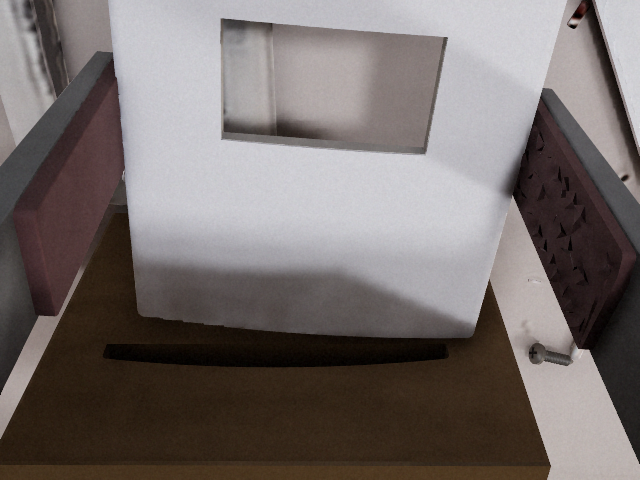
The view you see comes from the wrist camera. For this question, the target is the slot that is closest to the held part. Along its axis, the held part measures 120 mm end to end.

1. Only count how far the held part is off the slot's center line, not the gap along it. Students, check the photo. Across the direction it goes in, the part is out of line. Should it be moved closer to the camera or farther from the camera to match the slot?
Closer
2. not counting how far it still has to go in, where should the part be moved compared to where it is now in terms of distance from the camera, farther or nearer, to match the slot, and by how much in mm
nearer, 5.4 mm
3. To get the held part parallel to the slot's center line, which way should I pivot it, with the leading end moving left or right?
right
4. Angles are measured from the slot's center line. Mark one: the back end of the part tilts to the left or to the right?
right
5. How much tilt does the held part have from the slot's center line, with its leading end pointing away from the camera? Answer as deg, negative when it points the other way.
0
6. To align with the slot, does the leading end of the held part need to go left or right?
left
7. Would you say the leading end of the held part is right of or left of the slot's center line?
right
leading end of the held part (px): [306, 326]
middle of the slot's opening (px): [275, 355]
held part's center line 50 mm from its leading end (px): [324, 134]
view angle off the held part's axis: 49 degrees
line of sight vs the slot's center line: 46 degrees
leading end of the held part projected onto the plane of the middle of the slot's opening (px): [307, 337]
